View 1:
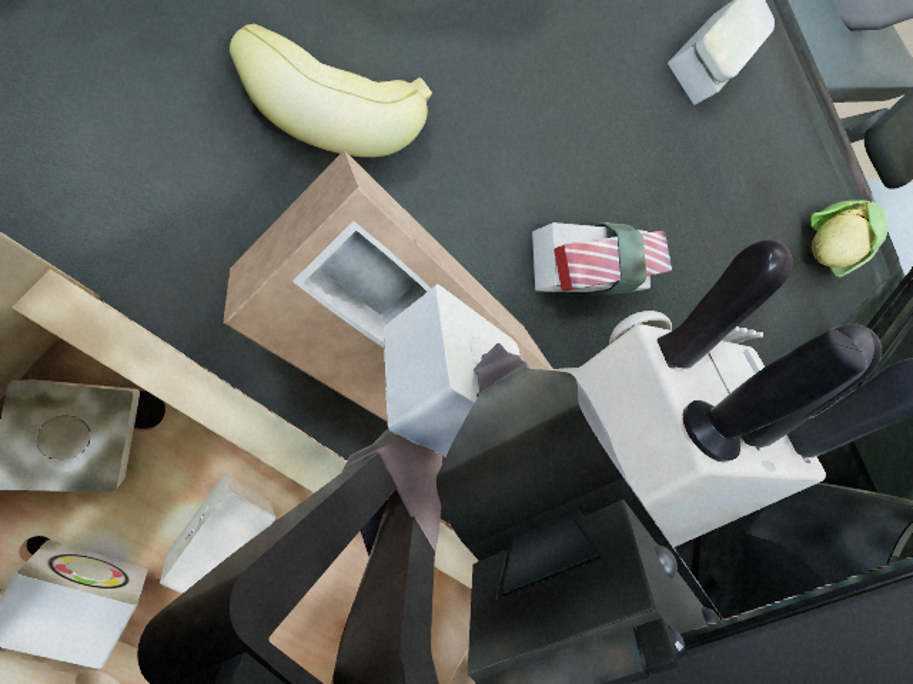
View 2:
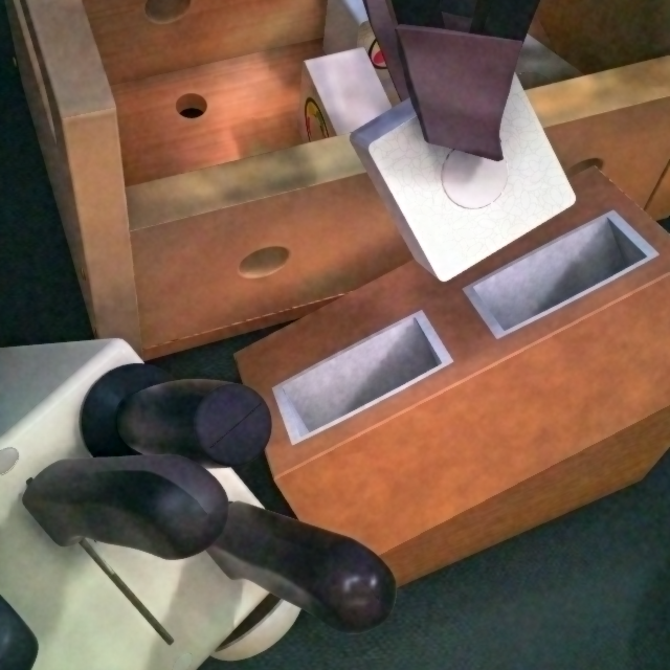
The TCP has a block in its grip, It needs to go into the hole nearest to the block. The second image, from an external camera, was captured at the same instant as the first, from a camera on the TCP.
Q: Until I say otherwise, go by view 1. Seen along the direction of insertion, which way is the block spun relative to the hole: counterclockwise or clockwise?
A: It's spun counterclockwise.

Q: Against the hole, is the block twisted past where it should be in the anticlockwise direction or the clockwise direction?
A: anticlockwise

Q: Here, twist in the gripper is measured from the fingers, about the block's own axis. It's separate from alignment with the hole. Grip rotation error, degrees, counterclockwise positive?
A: +9°

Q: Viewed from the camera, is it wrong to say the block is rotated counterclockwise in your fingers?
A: No

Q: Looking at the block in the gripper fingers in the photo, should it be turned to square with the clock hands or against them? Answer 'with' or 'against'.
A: with

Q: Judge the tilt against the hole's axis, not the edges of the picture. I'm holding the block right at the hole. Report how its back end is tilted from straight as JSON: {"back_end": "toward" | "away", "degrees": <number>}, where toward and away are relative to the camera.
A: {"back_end": "away", "degrees": 8}

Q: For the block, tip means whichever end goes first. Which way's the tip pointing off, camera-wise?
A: Toward the camera.

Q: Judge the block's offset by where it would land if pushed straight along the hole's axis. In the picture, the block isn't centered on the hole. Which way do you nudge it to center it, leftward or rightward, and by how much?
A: Leftward, 18.4 mm

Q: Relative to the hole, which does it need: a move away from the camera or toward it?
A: toward

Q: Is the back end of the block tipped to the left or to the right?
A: left

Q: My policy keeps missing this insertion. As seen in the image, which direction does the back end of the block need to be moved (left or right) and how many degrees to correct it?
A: Right, 11 degrees

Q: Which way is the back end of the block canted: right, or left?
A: It's canted left.
